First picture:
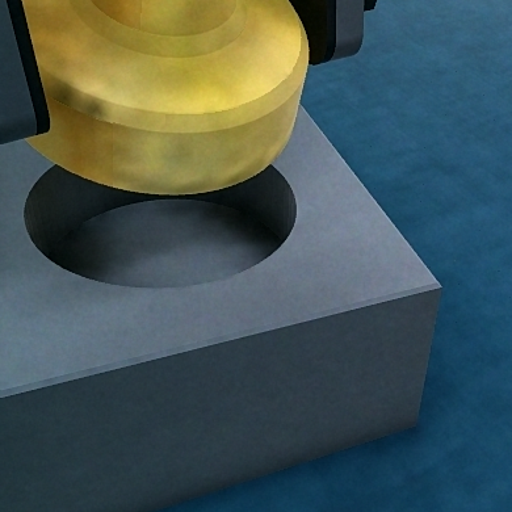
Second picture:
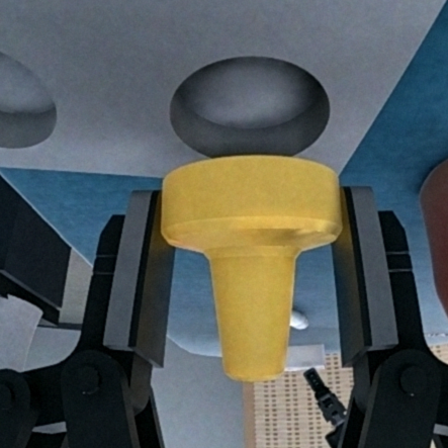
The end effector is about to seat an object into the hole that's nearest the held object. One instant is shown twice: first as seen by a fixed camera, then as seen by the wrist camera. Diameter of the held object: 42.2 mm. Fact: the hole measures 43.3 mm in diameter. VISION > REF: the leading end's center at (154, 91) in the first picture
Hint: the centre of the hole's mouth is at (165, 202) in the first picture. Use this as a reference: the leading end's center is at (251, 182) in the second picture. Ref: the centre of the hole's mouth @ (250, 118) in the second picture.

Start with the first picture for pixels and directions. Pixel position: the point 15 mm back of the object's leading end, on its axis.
(161, 9)
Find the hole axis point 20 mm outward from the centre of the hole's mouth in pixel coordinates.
(155, 92)
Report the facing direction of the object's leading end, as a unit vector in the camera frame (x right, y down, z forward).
[-0.30, 0.53, 0.79]
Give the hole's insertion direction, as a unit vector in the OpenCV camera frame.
[-0.12, 0.74, 0.67]
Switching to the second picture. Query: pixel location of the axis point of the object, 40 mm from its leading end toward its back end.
(253, 353)
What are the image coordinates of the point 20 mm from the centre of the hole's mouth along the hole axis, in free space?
(251, 181)
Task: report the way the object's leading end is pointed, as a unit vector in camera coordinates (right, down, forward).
[-0.01, -0.98, 0.19]
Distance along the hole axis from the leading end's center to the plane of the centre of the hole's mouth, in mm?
20 mm
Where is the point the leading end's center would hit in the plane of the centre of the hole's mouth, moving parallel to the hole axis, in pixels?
(249, 118)
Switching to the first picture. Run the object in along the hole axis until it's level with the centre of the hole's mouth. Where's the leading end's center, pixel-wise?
(165, 203)
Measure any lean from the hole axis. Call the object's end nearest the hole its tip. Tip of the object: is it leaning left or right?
Left.
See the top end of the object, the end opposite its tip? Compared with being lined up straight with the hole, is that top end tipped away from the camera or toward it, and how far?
Toward the camera, 16 degrees.
